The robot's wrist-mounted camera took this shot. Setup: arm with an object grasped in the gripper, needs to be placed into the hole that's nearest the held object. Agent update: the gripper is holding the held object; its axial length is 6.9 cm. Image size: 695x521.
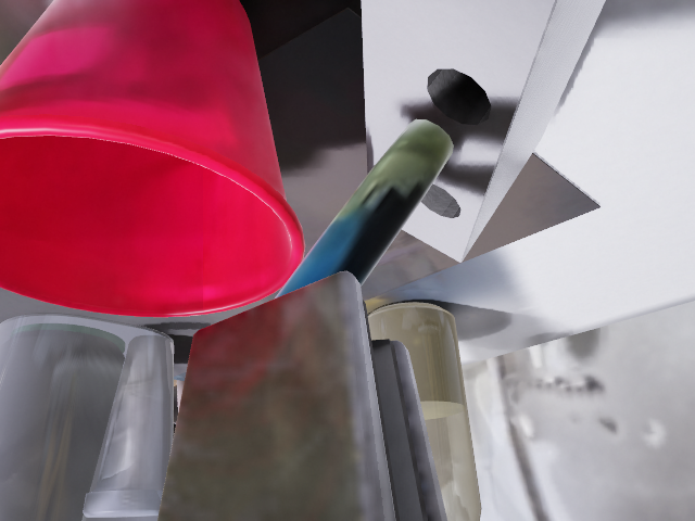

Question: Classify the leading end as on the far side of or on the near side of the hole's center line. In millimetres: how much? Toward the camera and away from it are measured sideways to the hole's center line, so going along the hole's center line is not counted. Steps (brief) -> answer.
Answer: Leading end at [431, 138], hole at [458, 97]
Gap along the axis ≈ 6.7 mm
Pushed straight in, it lands at [449, 113]
Its miss has a component of 18.0 px to the far side
Scale that way ≈ 3.45 px/mm
Offset = 18.0 / 3.45 = 5.2 mm
So: 5.2 mm to the far side
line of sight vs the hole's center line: 52°
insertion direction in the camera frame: [0.56, -0.77, 0.30]
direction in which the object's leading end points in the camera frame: [0.56, -0.77, 0.31]
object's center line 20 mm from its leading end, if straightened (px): [372, 218]
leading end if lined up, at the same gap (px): [439, 123]
